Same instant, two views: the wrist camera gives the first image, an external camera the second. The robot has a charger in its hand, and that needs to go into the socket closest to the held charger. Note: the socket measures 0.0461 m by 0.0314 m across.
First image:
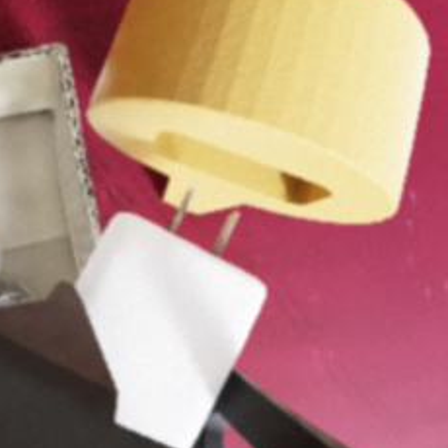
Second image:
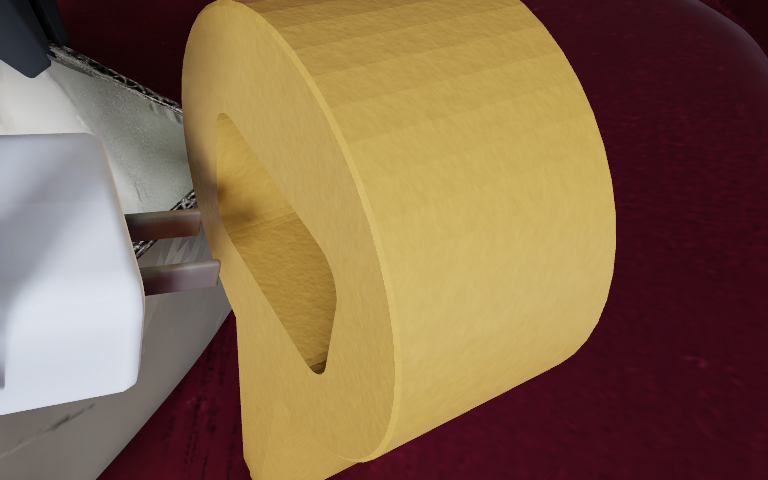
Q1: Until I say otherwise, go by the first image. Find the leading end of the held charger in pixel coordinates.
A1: (213, 202)
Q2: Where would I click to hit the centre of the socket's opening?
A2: (238, 171)
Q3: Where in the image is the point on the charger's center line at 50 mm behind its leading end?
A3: (121, 381)
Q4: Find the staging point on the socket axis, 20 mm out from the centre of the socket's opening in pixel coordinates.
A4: (213, 245)
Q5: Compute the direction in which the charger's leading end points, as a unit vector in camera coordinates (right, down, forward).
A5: [0.47, -0.82, 0.34]
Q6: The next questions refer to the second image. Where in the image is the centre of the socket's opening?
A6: (268, 242)
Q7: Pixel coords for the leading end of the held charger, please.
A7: (209, 246)
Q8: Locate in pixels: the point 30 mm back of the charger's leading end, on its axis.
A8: (20, 266)
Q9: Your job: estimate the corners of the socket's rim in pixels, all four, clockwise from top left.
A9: (215, 97), (341, 277), (321, 389), (217, 218)
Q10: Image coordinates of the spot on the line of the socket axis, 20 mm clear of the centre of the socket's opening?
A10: (159, 278)
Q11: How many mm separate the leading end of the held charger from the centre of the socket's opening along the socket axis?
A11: 9.6 mm
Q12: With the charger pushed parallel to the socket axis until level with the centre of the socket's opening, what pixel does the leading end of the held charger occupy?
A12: (259, 230)
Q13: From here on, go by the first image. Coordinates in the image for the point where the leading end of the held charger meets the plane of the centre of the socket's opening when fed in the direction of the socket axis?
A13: (224, 166)
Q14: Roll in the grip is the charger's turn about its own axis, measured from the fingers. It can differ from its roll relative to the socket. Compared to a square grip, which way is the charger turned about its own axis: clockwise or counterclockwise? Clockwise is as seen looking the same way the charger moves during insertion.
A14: Counterclockwise
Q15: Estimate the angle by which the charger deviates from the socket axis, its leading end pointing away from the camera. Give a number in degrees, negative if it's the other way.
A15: 9
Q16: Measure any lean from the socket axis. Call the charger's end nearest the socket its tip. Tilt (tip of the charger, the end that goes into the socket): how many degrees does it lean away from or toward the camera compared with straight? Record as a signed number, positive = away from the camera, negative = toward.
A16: 9°
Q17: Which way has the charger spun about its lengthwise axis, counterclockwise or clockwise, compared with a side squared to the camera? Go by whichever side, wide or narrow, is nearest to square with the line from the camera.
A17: Clockwise
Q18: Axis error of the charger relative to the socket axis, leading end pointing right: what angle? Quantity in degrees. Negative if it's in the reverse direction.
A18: 7
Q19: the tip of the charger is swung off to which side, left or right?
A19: right
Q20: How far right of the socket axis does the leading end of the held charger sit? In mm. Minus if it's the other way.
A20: -3.7
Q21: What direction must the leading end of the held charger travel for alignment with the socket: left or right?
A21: Right
